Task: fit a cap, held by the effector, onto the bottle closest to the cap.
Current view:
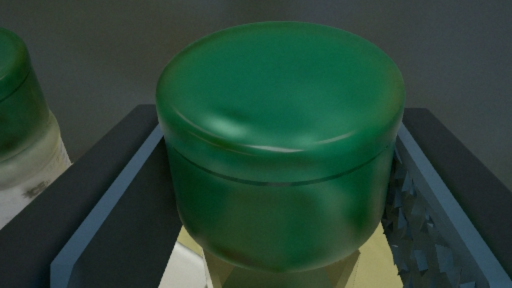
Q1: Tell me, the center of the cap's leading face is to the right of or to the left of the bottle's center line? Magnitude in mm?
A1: 0.1 mm left
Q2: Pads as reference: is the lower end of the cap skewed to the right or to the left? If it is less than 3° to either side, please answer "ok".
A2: ok
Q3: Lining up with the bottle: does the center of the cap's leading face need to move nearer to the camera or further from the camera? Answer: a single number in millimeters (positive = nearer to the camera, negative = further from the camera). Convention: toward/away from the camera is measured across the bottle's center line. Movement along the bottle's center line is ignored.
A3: +2.6
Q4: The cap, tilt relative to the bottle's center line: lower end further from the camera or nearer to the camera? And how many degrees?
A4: 6° nearer
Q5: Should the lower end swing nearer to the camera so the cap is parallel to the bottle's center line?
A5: no
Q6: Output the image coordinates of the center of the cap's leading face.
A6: (279, 191)
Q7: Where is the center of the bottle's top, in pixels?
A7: (279, 247)
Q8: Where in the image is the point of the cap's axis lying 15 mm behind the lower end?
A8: (279, 118)
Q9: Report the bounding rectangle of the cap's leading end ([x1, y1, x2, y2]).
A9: [177, 129, 384, 274]
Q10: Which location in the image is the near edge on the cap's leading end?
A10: (277, 275)
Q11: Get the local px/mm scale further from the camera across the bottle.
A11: 4.7
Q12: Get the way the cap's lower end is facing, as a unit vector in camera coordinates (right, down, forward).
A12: [0.03, 0.78, 0.63]
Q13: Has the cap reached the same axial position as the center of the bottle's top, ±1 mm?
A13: no
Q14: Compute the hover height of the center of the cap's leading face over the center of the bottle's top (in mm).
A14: 12.7
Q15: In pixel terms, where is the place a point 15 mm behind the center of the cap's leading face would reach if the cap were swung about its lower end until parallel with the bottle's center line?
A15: (280, 125)
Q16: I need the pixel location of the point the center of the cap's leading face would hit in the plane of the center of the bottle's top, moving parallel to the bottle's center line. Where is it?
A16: (278, 235)
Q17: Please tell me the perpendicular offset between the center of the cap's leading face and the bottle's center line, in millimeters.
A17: 2.6
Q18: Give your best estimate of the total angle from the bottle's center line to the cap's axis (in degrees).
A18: 6
